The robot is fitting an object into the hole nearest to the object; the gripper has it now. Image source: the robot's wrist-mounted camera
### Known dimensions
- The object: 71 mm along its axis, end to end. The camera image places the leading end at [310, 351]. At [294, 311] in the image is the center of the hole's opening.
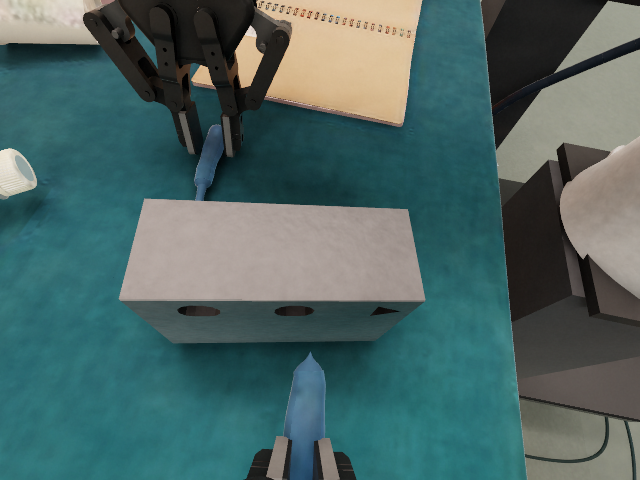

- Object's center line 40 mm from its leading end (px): [302, 453]
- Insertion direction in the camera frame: [-0.04, -0.88, 0.47]
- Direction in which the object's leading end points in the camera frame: [0.07, -0.93, 0.37]
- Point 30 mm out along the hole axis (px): [294, 379]
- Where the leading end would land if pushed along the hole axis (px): [309, 311]
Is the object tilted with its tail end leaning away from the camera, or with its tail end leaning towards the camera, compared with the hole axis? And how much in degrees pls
Away, 7°
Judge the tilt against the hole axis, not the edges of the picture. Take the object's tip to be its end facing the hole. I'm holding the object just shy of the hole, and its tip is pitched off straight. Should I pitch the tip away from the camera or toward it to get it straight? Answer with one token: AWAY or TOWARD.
AWAY
